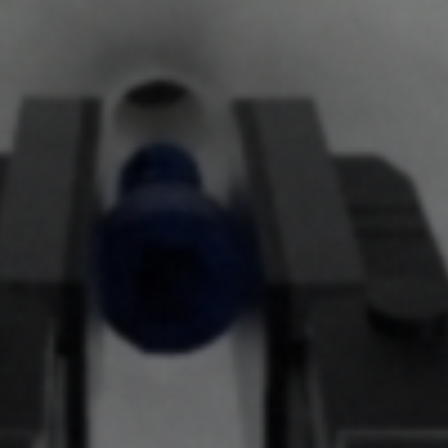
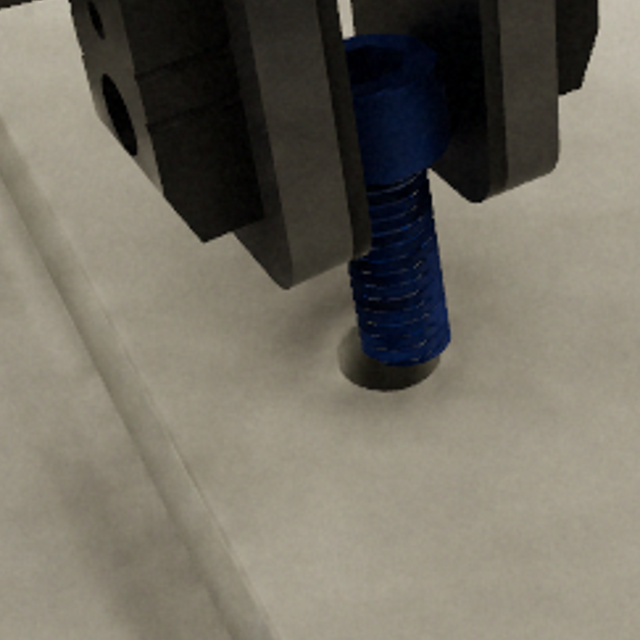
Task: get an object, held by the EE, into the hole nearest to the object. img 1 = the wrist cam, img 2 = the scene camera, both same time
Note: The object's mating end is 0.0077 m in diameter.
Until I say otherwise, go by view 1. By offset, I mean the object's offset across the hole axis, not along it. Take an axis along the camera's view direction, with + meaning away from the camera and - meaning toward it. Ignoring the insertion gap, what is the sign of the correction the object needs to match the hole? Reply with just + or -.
-
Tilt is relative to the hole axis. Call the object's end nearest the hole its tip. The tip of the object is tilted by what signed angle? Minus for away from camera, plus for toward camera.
-11°
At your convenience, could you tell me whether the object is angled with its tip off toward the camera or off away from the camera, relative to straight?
Away
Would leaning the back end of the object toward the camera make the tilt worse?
Yes
